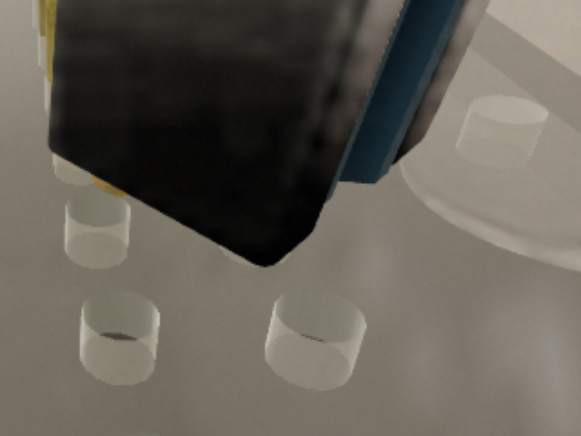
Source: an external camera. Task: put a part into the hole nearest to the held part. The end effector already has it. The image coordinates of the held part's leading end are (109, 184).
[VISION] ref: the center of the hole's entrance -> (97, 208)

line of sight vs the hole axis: 54°
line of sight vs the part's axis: 45°
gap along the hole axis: 3.9 mm
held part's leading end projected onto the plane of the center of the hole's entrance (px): (107, 216)

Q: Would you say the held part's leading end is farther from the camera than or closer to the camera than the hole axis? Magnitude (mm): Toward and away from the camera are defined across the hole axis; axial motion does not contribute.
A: closer, 1.4 mm

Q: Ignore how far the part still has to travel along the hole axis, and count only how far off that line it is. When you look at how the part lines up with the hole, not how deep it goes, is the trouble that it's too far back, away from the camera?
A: No

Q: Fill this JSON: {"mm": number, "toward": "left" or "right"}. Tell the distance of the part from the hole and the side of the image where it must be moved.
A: {"mm": 1.0, "toward": "left"}

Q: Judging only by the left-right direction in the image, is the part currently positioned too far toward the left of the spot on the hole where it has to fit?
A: No

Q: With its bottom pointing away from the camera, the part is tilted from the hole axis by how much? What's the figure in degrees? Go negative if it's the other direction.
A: +14

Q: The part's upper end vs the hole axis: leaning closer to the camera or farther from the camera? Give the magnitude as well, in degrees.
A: closer, 14°

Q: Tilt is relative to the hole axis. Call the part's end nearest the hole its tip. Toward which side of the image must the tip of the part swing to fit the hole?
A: Right

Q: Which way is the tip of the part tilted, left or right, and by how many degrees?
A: Left, 19 degrees
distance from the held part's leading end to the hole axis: 1.7 mm
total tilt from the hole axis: 24°
